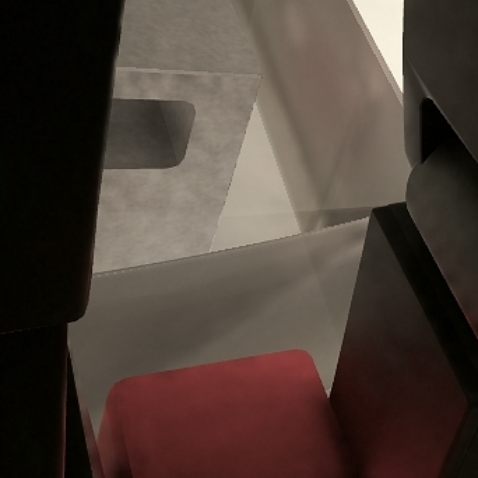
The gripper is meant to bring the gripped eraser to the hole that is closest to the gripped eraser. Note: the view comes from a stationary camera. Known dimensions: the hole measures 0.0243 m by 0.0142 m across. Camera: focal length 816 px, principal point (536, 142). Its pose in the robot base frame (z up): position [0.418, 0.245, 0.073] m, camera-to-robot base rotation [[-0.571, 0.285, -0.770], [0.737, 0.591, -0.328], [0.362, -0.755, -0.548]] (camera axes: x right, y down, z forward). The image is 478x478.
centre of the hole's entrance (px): (106, 134)
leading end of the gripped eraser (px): (205, 388)
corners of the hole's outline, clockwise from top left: (16, 94), (198, 101), (181, 168), (7, 170)
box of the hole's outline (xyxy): [7, 94, 198, 170]
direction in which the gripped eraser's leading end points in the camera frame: [-0.48, -0.64, 0.59]
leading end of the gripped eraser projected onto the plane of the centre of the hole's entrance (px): (129, 104)

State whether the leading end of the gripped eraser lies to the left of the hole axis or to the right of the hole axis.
right

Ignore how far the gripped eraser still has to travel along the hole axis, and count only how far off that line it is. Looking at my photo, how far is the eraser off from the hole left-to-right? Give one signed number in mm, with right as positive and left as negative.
+4 mm

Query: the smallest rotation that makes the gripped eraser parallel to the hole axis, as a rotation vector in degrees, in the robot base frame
[-1, 0, -1]

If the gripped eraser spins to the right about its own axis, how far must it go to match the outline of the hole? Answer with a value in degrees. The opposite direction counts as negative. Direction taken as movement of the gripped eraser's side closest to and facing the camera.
0

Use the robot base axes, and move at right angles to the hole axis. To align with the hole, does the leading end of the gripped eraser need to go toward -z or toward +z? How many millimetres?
6 mm -z

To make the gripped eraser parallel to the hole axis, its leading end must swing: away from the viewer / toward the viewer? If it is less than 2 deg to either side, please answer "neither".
neither

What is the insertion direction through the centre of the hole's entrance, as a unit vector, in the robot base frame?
[-0.38, -0.93, 0.00]

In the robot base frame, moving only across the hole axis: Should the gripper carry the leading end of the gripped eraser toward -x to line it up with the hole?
no

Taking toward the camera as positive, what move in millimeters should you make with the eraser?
-5 mm

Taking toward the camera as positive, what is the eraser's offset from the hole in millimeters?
5 mm

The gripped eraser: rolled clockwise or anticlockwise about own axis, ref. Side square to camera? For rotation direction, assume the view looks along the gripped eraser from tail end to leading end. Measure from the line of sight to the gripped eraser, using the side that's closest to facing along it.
clockwise
